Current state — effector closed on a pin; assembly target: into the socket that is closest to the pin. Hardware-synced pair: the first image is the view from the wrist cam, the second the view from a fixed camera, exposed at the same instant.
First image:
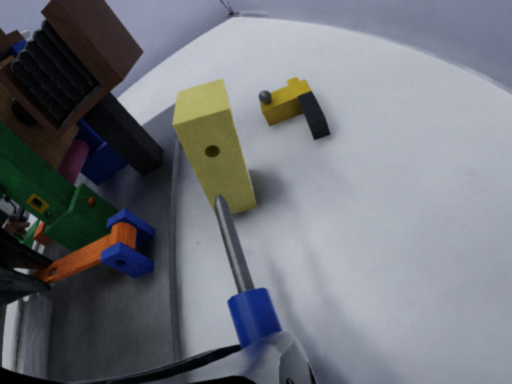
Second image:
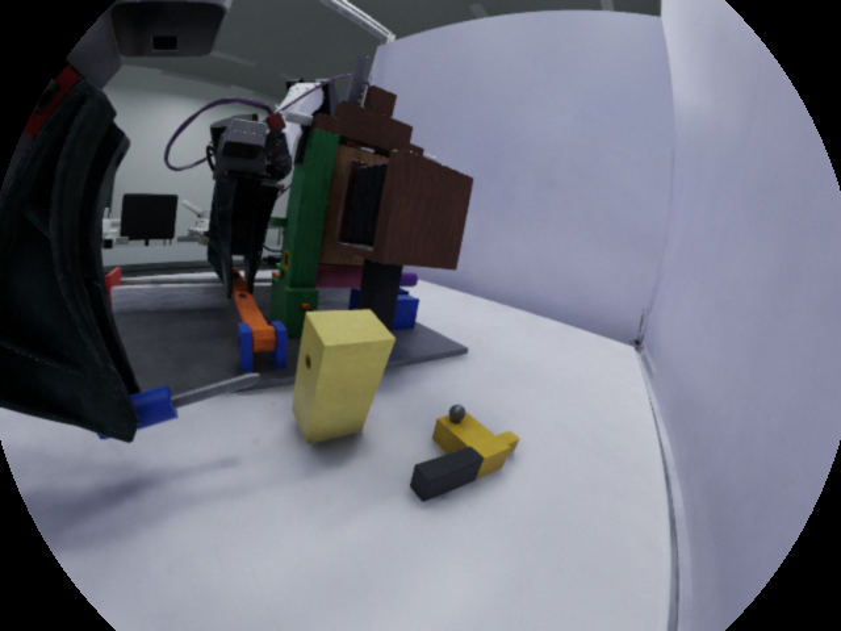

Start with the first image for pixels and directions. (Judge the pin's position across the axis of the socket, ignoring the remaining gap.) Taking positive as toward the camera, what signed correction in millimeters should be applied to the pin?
+6.0 mm
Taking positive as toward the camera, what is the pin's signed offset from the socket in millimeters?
-6.0 mm
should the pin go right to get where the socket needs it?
no
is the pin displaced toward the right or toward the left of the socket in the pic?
toward the right
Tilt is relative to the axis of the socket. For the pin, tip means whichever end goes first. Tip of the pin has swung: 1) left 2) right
1
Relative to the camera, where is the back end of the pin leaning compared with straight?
Away from the camera
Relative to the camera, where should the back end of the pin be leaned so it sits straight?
Toward the camera
